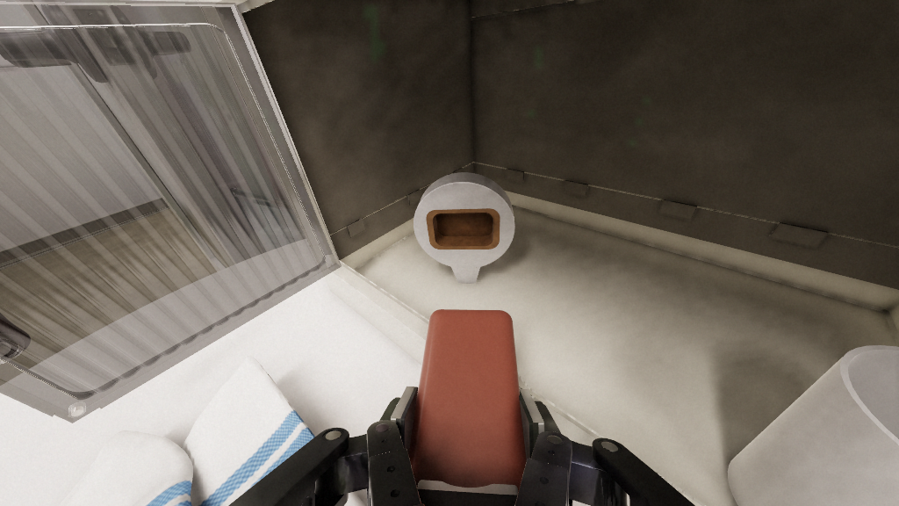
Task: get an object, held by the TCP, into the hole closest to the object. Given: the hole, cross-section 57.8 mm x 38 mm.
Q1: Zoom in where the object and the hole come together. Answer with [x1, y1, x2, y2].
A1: [310, 136, 680, 506]
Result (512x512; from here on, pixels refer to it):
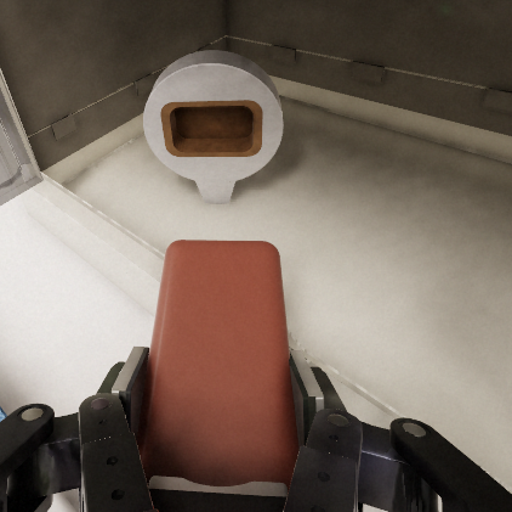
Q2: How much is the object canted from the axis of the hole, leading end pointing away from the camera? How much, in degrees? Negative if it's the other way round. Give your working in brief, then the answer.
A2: Leading end at (222, 254)
50 mm back along its center line: (219, 358)
If it were straight, that would be at (216, 353)
The difference has a component of 5.9 px farther from the camera
At about 1.21 px/mm, that's 5.9 / 1.21 = 4.9 mm
Its back end leans asin(4.9 / 50) = 6° that way, so its leading end points closer to the camera
Answer: -6
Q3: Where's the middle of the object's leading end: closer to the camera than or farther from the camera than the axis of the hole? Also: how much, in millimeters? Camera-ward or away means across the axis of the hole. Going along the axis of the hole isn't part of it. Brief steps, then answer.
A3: Leading end at (222, 254), hole at (211, 130)
Gap along the axis ≈ 99.9 mm
Pushed straight in, it lands at (229, 143)
Its miss has a component of 11.5 px farther from the camera
Scale that way ≈ 1.19 px/mm
Offset = 11.5 / 1.19 = 9.7 mm
Answer: 9.7 mm farther
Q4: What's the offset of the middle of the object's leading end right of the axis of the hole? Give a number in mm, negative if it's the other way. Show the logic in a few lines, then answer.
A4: Leading end at (222, 254), hole at (211, 130)
Gap along the axis ≈ 99.9 mm
Pushed straight in, it lands at (229, 143)
Its miss has a component of 18.7 px right
Scale that way ≈ 1.41 px/mm
Offset = 18.7 / 1.41 = 13.3 mm
Answer: 13.3
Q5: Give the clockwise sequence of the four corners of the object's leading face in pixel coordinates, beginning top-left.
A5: (172, 237), (272, 238), (269, 270), (178, 268)
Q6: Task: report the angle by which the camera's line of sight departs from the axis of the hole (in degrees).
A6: 32
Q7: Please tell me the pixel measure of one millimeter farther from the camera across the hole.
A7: 1.2
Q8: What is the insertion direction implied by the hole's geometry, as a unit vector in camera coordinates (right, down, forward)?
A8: [0.11, -0.60, 0.79]
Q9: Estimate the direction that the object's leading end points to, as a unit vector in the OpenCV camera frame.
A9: [0.08, -0.68, 0.73]
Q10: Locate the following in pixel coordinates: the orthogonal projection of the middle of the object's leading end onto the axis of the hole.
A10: (197, 238)
